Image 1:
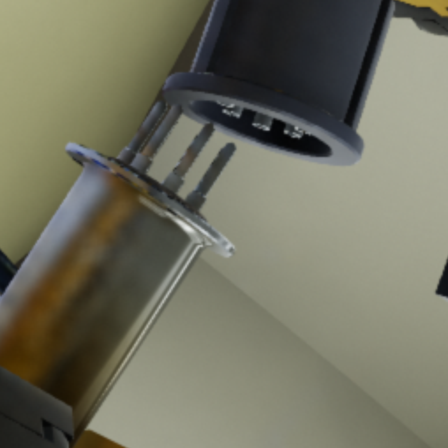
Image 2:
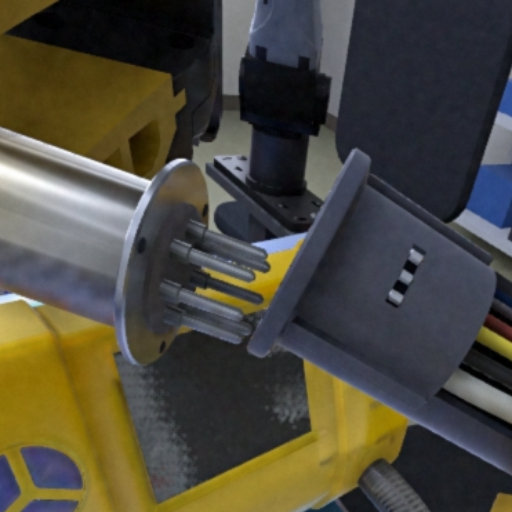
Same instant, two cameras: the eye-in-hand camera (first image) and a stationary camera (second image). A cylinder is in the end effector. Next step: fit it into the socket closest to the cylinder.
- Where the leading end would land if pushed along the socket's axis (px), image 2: (269, 306)
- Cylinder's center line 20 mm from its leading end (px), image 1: (124, 239)
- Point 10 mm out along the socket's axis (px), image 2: (231, 212)
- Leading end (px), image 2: (256, 299)
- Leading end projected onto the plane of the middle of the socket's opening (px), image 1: (204, 112)

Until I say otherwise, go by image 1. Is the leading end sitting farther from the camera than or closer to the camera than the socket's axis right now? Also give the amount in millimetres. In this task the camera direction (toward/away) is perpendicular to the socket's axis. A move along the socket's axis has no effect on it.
2.3 mm farther

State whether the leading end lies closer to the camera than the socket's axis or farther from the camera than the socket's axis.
Farther

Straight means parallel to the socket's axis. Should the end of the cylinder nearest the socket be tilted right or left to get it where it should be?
left
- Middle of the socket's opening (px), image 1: (260, 128)
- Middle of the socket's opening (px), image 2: (297, 253)
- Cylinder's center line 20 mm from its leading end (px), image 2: (120, 251)
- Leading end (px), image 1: (199, 125)
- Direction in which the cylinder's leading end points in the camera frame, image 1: [0.55, -0.83, -0.08]

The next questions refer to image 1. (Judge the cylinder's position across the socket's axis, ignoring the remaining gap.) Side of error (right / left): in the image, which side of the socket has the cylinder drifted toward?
Left

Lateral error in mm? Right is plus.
-8.5 mm

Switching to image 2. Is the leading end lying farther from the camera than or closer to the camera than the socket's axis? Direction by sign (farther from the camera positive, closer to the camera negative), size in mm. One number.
2.6

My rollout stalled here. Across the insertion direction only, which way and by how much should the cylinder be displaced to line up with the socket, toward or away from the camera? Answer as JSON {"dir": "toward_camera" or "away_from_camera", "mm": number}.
{"dir": "toward_camera", "mm": 2.6}

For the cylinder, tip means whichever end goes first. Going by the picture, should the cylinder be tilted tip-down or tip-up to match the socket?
tip-down
